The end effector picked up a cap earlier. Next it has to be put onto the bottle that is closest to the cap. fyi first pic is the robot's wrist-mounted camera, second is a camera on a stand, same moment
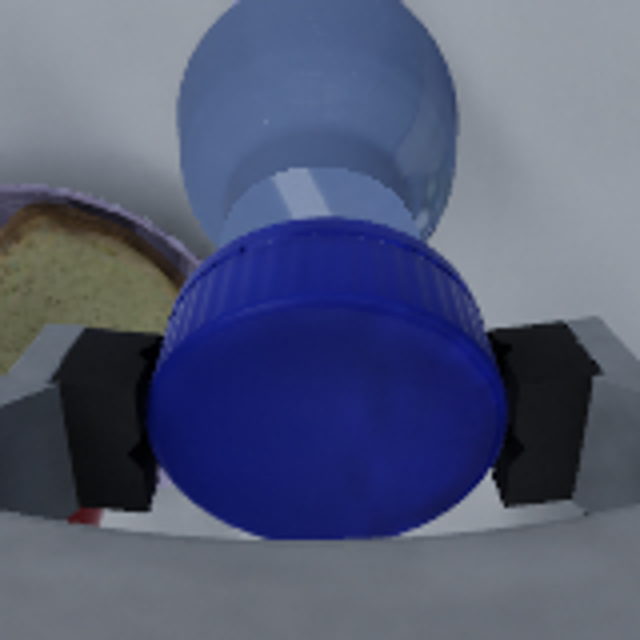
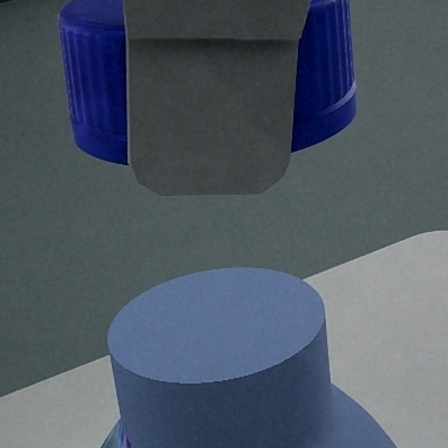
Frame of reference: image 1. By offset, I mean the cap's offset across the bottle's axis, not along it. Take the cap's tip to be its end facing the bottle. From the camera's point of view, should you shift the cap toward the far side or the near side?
The far side

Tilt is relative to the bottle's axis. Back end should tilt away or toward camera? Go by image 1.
away

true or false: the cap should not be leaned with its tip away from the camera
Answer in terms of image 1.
true

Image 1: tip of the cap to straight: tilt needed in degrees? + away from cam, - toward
-2°
